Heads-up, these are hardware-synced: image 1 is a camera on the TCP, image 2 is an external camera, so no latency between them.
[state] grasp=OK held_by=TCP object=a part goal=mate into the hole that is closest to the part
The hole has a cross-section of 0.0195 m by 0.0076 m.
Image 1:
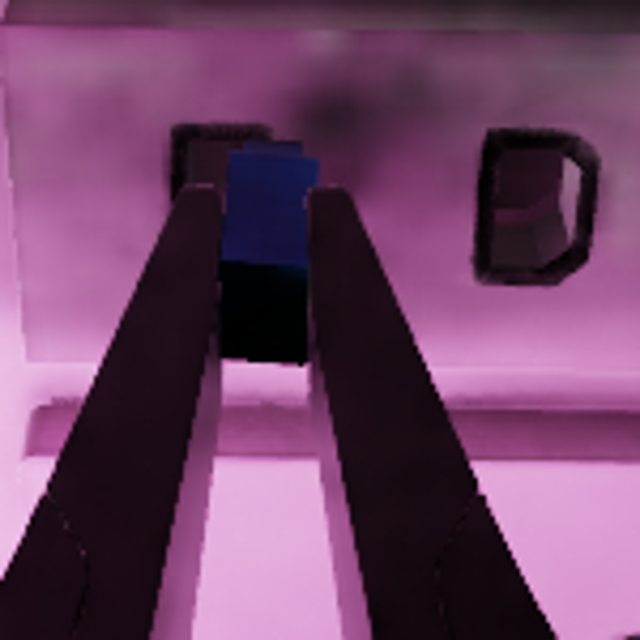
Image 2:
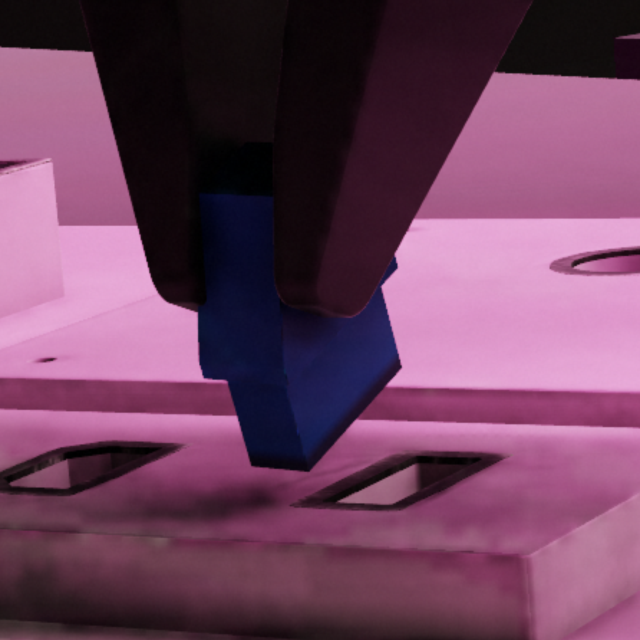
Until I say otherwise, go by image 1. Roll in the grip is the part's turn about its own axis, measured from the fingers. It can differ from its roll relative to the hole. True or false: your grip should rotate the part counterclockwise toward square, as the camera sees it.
True
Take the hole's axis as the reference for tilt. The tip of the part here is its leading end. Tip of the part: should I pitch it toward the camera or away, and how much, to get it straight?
Toward, 20°
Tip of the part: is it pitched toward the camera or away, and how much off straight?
Away, 20°
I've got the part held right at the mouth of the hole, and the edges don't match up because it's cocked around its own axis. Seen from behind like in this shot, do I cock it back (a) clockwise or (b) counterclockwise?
b
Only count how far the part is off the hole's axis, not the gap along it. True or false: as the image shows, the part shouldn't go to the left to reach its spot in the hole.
False
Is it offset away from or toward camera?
Toward
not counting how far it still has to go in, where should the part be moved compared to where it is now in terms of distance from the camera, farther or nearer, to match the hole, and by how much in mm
farther, 3.9 mm
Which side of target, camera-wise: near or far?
Near.
